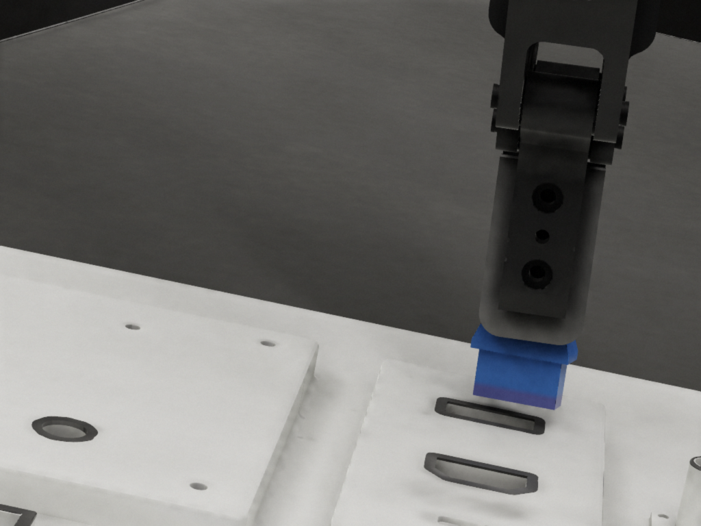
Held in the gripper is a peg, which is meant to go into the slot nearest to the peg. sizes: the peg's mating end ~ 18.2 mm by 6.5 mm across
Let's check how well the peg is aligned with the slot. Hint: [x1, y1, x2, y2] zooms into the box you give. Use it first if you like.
[380, 260, 610, 490]
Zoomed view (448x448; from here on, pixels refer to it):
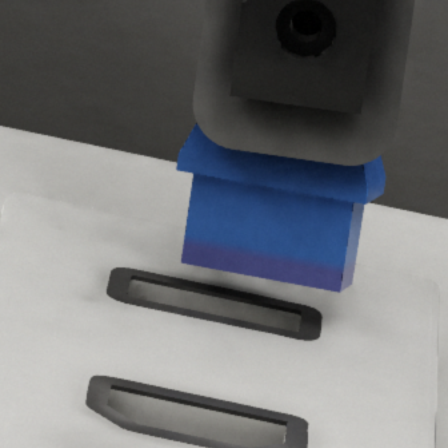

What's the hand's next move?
Tilt the peg's tail end 4° to the right and 8° toward the viewer, pivoting on its lower end. Twist it 11° anticlockwise, as seen from its tail end. Move the peg 5 mm to the left and 2 mm toward the viewer. Then guide it straight in.

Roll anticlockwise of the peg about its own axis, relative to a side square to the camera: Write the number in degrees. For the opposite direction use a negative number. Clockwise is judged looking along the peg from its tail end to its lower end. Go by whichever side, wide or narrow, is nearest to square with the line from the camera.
-11

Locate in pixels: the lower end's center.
[266, 273]

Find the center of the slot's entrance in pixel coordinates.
[214, 303]

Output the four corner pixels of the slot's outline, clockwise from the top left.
[130, 274], [302, 310], [300, 332], [126, 296]

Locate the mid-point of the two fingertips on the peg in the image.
[301, 71]

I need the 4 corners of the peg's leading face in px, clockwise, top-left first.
[180, 263], [193, 254], [352, 284], [340, 293]

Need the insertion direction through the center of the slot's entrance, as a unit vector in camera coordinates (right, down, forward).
[-0.18, 0.94, 0.28]

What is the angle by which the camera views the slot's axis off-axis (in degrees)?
71

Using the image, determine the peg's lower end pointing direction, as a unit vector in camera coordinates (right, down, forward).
[-0.13, 0.98, 0.13]

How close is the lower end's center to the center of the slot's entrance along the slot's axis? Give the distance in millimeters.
4 mm

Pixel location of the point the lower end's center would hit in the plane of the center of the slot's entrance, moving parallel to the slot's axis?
[259, 306]
